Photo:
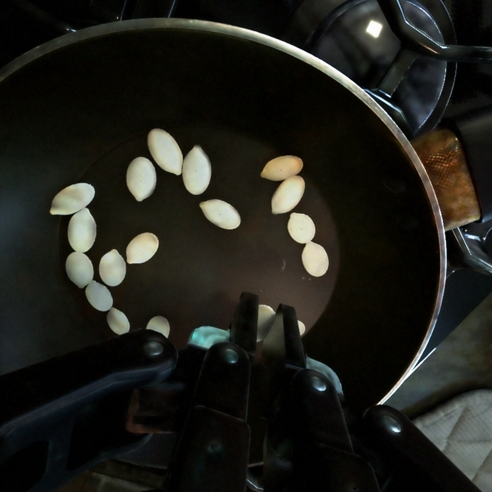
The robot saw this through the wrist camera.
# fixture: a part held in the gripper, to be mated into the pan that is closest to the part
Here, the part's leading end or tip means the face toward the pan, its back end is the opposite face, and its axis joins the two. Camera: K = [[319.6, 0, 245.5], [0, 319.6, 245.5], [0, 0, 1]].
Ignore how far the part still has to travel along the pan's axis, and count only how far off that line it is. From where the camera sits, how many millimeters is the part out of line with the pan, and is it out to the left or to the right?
27.1 mm, to the right
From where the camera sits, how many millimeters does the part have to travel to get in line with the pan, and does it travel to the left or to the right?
27.1 mm, to the left
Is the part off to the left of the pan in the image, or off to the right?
It's off to the right.
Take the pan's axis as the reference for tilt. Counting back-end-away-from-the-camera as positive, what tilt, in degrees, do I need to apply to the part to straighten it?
-9 degrees
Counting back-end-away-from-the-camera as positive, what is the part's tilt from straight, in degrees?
9 degrees
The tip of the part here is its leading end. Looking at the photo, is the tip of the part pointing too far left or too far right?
It's pointing too far right.
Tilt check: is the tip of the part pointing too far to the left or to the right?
right
